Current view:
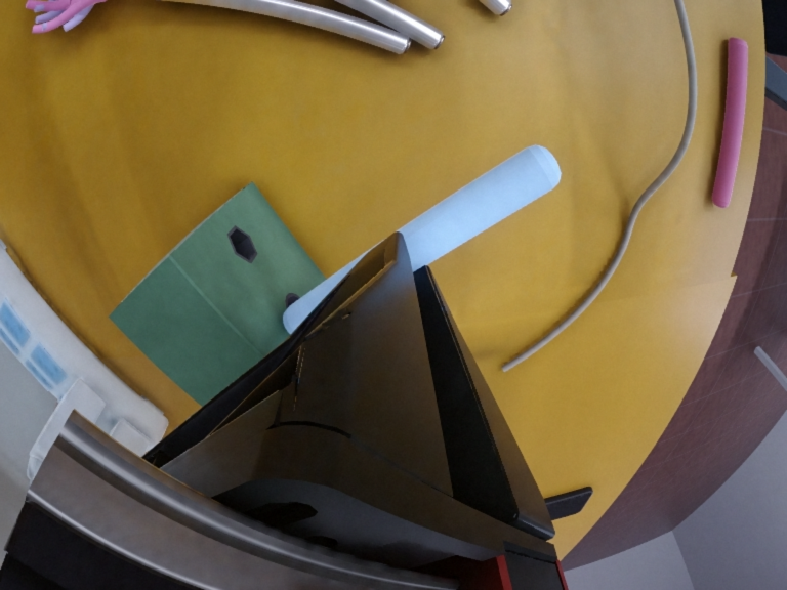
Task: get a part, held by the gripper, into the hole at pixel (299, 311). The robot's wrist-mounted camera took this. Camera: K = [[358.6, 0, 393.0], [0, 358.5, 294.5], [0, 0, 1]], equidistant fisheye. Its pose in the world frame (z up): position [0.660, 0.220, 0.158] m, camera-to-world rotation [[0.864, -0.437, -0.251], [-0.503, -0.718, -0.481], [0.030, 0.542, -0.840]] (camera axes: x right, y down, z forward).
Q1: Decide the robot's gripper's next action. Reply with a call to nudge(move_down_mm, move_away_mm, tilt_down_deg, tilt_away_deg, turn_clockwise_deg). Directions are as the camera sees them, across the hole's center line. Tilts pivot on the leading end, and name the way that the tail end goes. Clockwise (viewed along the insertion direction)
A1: nudge(-3.5, 12.6, 4, 9, 0)
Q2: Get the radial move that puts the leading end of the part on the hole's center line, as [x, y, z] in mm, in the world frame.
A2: [0.0, -2.3, -12.9]
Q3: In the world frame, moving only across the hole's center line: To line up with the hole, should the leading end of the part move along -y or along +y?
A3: -y
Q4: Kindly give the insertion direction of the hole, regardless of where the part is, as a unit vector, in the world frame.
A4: [-1.00, 0.00, 0.00]
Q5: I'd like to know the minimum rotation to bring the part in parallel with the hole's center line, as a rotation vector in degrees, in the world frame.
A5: [0, 6, -8]
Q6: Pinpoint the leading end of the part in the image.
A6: (294, 325)
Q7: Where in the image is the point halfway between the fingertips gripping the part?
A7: (379, 277)
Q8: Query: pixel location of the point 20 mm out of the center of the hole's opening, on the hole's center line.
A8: (339, 290)
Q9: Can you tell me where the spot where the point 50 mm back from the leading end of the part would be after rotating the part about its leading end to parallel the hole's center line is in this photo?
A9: (413, 262)
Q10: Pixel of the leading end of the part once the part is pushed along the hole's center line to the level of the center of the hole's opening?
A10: (289, 327)
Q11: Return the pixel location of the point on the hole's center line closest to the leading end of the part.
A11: (303, 309)
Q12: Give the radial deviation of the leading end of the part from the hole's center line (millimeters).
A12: 13.1 mm
